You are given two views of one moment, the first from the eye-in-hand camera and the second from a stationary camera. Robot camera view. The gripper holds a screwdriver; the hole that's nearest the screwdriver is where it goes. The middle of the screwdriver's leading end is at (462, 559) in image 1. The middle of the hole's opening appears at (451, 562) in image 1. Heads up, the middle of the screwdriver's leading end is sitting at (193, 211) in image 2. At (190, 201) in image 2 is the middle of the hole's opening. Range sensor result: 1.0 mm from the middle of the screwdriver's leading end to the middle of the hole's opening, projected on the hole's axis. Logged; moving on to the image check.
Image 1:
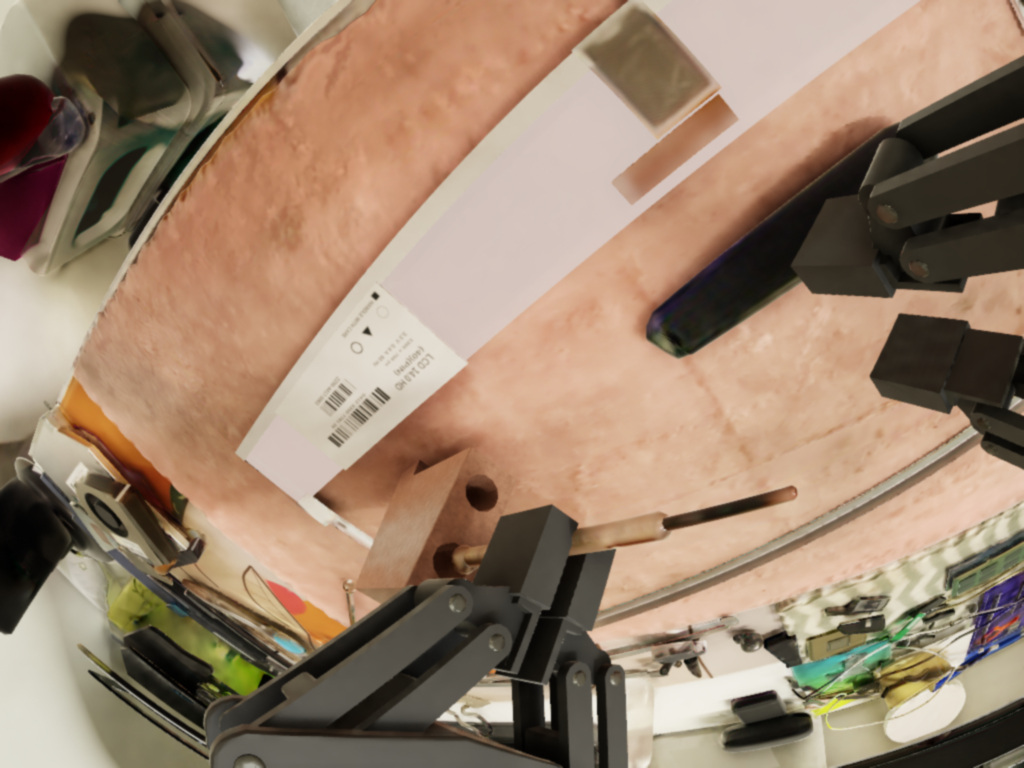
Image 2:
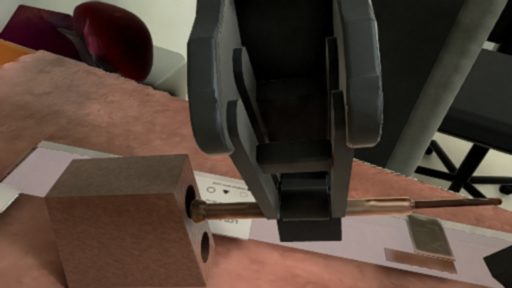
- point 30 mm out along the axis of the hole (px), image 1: (516, 552)
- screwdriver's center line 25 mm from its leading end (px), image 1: (516, 553)
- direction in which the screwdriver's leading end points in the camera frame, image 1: [-0.58, 0.35, 0.73]
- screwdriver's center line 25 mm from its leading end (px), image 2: (268, 208)
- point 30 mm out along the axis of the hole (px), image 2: (281, 198)
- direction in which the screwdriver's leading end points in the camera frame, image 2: [-0.99, 0.06, 0.16]
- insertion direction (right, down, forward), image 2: [-0.99, 0.05, 0.14]
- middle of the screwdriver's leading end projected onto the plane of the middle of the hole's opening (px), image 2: (190, 211)
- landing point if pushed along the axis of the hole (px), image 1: (461, 560)
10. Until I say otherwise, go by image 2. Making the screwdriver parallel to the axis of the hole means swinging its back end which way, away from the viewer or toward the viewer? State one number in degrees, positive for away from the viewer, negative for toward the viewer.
1
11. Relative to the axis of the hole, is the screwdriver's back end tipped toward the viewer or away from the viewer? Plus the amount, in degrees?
1 deg toward
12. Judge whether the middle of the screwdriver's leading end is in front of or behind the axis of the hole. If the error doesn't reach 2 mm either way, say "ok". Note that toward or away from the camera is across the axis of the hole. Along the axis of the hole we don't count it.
ok
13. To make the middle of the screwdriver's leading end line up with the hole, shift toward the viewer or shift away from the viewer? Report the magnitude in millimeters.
0 mm
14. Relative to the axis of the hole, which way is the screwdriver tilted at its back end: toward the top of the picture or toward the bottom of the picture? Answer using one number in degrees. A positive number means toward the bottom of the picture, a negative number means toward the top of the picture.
0
